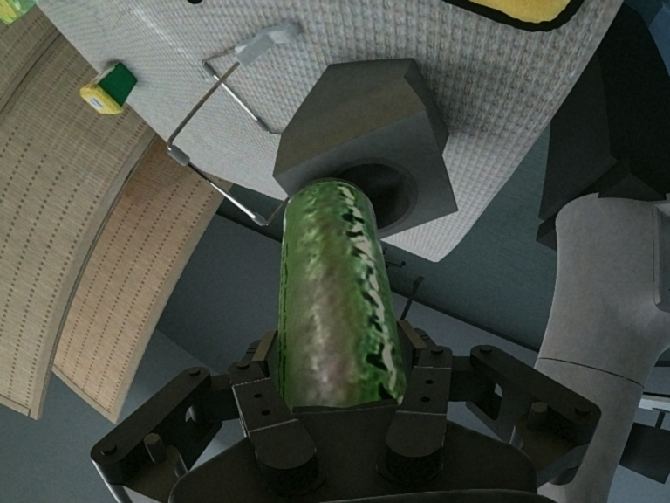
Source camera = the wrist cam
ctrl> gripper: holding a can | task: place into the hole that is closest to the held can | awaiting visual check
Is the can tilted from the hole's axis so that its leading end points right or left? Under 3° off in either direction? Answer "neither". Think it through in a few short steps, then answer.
Leading end at (328, 209)
50 mm back along its center line: (333, 271)
If it were straight, that would be at (330, 270)
The difference has a component of 2.4 px right
At about 1.82 px/mm, that's 2.4 / 1.82 = 1.3 mm
Its tail end leans asin(1.3 / 50) = 1° that way, so its leading end points left
Answer: neither

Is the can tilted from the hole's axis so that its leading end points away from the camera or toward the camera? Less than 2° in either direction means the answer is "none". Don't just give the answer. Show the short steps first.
If it were straight, the can would be seen about 42° from end-on
It's seen about 43° from end-on
Its tail end leans 43 - 42 = 1° away from the camera, so its leading end points toward the camera
Answer: none
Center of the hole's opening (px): (368, 200)
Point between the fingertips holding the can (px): (338, 345)
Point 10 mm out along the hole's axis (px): (370, 210)
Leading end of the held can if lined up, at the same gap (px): (369, 203)
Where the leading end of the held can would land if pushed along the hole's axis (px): (328, 205)
